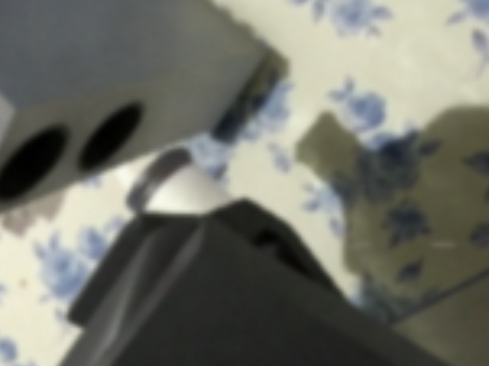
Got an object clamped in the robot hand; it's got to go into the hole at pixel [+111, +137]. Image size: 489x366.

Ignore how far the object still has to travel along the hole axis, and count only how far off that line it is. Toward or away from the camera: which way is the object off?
Toward the camera
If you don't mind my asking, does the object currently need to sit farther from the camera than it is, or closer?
farther
